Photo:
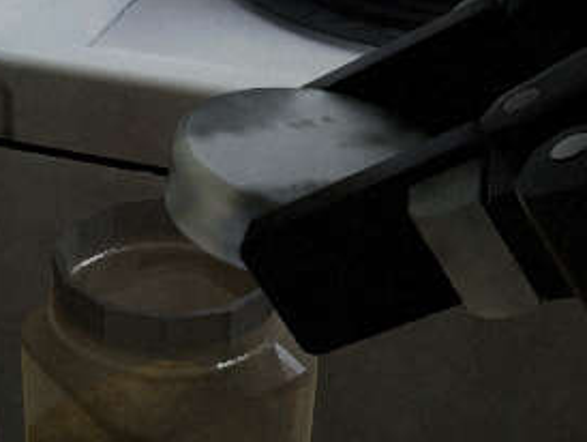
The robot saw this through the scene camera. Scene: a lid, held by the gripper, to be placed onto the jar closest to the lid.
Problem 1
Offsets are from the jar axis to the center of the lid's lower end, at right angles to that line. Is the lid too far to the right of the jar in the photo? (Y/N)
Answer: Y

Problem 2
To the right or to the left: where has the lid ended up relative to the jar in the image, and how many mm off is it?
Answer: To the right, 21 mm

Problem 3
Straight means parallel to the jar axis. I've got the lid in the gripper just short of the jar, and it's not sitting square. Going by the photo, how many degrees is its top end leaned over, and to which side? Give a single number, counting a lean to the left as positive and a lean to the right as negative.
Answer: -5°

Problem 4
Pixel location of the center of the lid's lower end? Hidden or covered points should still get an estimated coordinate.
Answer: [300, 208]

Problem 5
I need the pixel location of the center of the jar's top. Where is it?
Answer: [168, 251]

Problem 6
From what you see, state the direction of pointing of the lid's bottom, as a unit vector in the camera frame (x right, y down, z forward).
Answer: [-0.06, 0.83, 0.55]

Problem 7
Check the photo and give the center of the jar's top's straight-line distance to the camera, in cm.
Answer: 21.7 cm

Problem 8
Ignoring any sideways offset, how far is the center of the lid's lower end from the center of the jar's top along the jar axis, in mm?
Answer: 8 mm

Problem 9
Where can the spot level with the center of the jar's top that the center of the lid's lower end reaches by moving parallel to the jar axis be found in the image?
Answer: [296, 253]

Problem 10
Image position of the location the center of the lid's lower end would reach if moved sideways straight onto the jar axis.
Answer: [170, 206]
